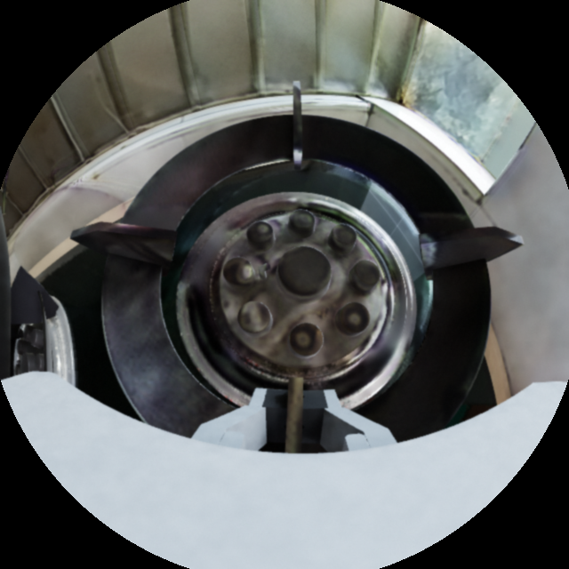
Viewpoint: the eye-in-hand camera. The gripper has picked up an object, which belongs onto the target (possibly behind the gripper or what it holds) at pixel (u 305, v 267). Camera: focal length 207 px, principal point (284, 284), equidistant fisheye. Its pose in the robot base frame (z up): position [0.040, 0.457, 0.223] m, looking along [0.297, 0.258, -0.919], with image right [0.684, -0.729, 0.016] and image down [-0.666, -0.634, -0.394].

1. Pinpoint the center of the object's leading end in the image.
(297, 273)
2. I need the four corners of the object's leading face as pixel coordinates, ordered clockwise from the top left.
(153, 273), (297, 159), (440, 277), (292, 444)
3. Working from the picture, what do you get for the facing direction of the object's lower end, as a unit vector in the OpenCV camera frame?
[0.05, 0.28, 0.96]
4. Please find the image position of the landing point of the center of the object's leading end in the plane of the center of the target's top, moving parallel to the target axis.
(295, 282)
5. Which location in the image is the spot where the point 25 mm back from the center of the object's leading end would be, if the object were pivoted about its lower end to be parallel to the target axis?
(300, 254)
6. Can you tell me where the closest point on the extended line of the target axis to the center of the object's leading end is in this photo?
(307, 257)
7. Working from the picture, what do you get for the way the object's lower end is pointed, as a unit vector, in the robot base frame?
[0.13, 0.03, -0.99]
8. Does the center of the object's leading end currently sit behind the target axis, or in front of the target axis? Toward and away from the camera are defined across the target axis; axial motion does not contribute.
in front
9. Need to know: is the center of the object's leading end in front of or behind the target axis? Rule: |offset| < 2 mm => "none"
in front
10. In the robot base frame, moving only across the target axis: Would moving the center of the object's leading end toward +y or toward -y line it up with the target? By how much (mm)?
3 mm +y
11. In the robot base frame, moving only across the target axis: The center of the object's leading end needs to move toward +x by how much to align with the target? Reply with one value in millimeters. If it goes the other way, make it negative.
+14
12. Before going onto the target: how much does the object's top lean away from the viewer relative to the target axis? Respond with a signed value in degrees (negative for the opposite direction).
-7
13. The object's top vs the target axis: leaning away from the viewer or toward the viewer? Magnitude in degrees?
7 degrees toward
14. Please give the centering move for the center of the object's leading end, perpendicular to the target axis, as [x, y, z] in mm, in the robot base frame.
[14.2, 3.2, 0.0]
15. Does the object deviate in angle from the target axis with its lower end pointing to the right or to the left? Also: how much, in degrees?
2 degrees right
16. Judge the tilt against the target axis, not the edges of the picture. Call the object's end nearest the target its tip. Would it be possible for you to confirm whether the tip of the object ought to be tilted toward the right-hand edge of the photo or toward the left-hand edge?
It ought to be tilted toward the left-hand edge.
